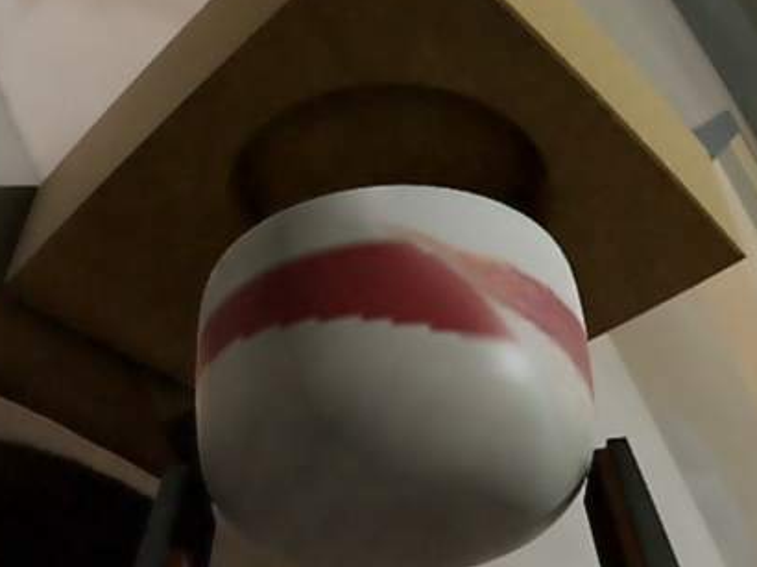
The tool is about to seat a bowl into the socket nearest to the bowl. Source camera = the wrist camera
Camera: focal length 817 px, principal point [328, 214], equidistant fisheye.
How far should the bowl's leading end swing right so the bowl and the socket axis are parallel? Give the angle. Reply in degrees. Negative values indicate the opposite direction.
3

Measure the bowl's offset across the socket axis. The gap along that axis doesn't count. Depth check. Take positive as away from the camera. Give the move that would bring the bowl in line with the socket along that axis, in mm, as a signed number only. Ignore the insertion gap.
+3.3

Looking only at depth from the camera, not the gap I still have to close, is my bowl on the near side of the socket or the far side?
It's on the near side.

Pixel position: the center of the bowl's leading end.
[388, 316]

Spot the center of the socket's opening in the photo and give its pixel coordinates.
[388, 214]

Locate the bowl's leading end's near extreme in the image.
[387, 182]

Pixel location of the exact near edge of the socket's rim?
[386, 82]

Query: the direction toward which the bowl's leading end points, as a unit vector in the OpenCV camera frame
[-0.01, -0.72, 0.69]

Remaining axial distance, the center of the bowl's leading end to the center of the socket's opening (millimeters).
32.2 mm

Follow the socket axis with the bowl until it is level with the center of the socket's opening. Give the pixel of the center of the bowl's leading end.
[388, 204]

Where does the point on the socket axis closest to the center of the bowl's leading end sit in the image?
[389, 325]
